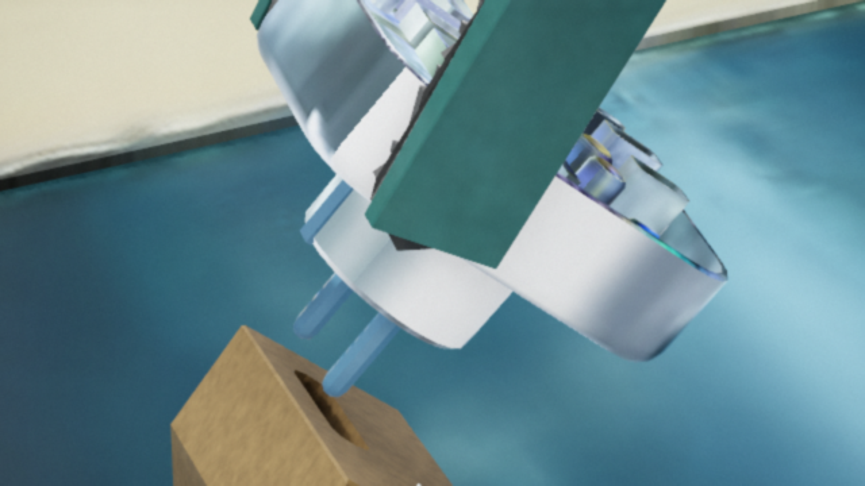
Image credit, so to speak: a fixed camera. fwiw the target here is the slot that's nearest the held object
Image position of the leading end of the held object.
[313, 363]
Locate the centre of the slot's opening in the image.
[330, 409]
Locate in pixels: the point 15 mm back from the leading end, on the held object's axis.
[367, 300]
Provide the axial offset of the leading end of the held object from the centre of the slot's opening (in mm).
3.9 mm
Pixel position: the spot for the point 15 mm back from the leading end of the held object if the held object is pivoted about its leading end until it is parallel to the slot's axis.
[362, 295]
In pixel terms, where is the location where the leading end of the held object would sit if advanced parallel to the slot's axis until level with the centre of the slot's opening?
[300, 381]
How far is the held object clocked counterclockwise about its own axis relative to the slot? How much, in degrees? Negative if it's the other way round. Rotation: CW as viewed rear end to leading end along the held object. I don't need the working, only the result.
2.0
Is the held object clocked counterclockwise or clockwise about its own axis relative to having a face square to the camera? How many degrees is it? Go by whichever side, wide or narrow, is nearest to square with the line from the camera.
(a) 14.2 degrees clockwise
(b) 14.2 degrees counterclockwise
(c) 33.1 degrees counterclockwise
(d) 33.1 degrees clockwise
c
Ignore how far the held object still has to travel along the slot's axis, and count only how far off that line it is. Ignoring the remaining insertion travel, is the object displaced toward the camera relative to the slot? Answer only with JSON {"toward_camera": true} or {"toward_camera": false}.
{"toward_camera": false}
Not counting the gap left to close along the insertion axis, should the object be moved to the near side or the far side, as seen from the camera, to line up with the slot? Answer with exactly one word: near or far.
near
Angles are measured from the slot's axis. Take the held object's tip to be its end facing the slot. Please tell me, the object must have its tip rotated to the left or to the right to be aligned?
To the right.
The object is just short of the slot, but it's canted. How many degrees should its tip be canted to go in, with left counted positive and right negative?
-4.4°
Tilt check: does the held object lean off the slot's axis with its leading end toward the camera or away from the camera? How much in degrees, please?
away, 4.2 degrees
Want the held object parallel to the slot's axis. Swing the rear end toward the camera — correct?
no
